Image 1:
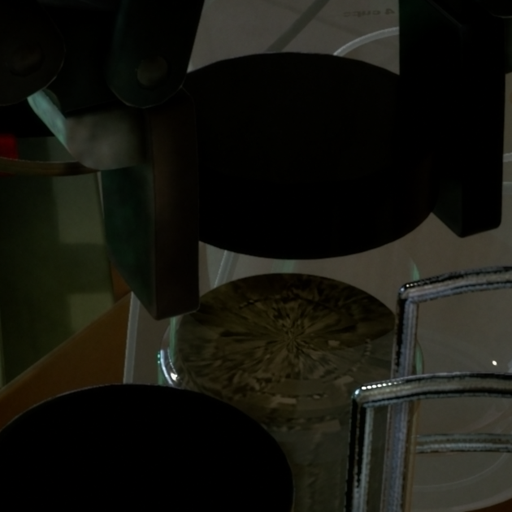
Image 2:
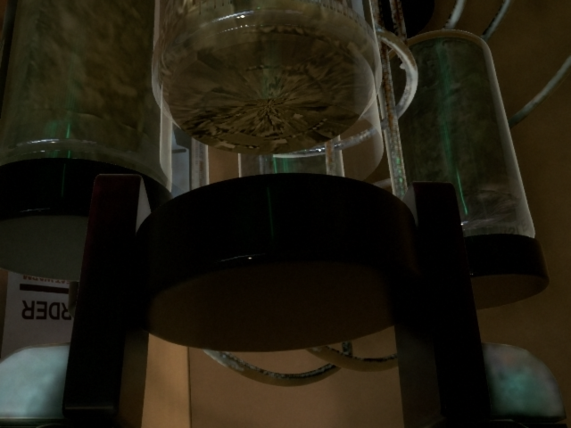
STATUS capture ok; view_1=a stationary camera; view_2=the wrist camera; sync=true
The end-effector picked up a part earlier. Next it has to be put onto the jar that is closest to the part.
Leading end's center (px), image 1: (292, 185)
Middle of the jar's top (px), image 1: (292, 338)
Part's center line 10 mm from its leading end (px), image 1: (294, 128)
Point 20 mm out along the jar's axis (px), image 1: (298, 235)
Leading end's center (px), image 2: (276, 243)
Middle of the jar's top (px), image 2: (268, 106)
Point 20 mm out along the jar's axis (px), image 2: (275, 203)
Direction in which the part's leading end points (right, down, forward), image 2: [-0.07, -0.89, 0.46]
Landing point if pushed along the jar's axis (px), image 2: (267, 99)
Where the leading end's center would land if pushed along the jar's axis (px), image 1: (284, 332)
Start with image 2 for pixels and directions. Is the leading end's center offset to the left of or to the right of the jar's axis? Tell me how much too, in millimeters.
0 mm
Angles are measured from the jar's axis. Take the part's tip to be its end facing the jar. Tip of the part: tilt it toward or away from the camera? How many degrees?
Toward, 4°
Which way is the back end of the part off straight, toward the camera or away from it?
Toward the camera, by 4°.
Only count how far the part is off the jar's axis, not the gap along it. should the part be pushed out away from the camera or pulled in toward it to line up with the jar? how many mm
pushed out away from the camera, 2 mm
